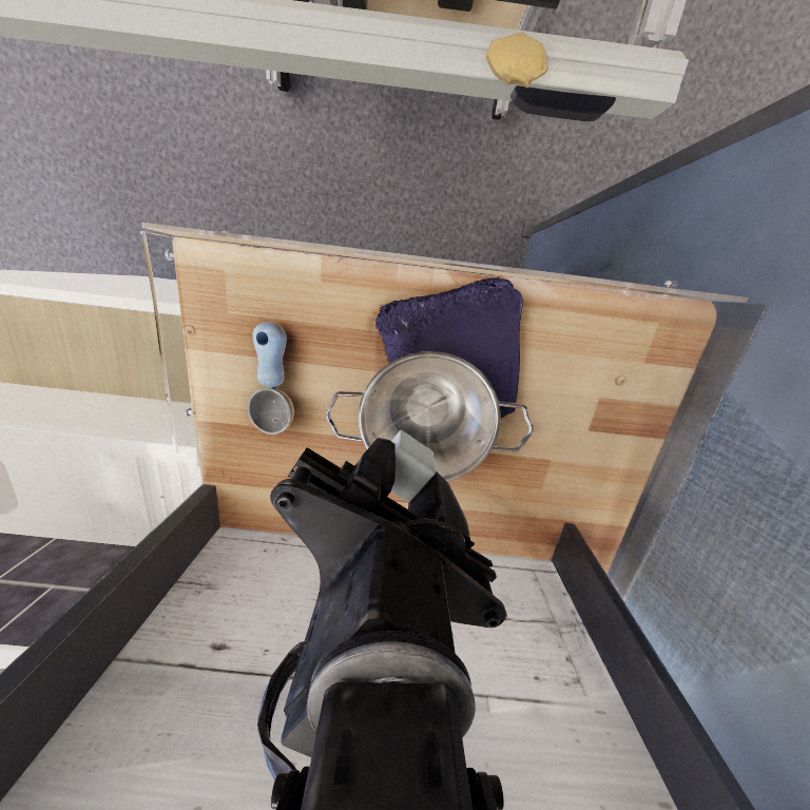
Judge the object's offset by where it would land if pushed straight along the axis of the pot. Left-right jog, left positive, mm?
-16.0 mm
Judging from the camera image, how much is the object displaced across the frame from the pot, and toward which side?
16.0 mm toward the left
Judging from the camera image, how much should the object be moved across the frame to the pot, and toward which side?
16.0 mm toward the right
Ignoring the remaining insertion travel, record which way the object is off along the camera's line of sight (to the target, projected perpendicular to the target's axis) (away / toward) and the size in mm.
Away, 4.8 mm
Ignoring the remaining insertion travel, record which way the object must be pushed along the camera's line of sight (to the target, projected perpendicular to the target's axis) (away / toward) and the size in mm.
Toward, 4.8 mm
